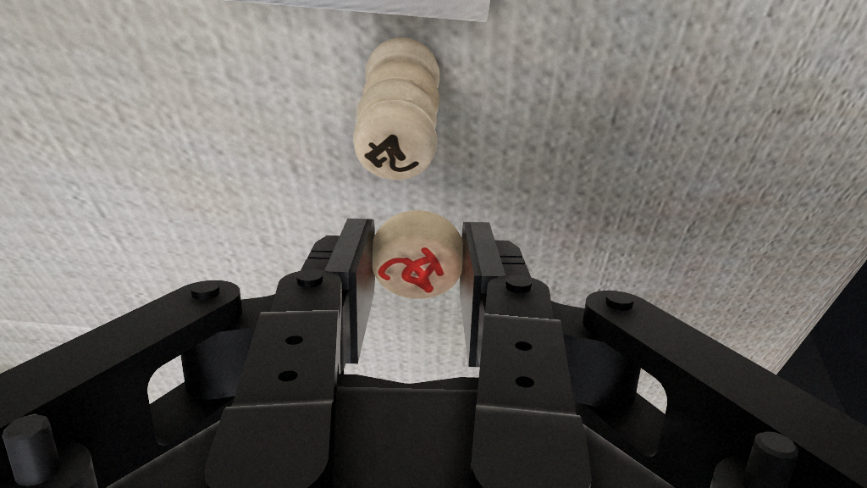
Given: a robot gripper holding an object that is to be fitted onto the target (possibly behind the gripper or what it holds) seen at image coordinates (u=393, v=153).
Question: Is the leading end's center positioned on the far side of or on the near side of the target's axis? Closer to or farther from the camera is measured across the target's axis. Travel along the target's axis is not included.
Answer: Far side

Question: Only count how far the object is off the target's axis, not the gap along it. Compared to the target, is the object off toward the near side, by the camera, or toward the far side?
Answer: Toward the far side, 5.8 mm.

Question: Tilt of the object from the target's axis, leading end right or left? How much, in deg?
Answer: Left, 1°

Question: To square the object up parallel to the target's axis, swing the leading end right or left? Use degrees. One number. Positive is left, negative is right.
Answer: -1

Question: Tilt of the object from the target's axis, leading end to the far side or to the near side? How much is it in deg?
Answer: Far side, 8°

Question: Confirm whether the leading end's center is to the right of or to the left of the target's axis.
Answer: Right

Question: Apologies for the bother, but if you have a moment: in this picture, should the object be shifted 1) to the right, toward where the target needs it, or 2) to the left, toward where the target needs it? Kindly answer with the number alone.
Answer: 2

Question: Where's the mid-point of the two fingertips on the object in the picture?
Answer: (417, 264)

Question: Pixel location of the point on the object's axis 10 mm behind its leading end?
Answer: (417, 266)

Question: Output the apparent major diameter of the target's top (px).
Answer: 78 px

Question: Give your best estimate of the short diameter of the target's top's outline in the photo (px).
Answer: 60 px

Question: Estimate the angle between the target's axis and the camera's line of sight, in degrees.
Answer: 41°

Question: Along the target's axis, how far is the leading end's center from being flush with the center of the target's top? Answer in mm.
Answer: 29.0 mm

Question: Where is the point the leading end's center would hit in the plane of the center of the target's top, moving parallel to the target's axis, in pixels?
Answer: (423, 170)

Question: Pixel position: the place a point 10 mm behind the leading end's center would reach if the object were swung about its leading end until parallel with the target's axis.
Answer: (416, 270)
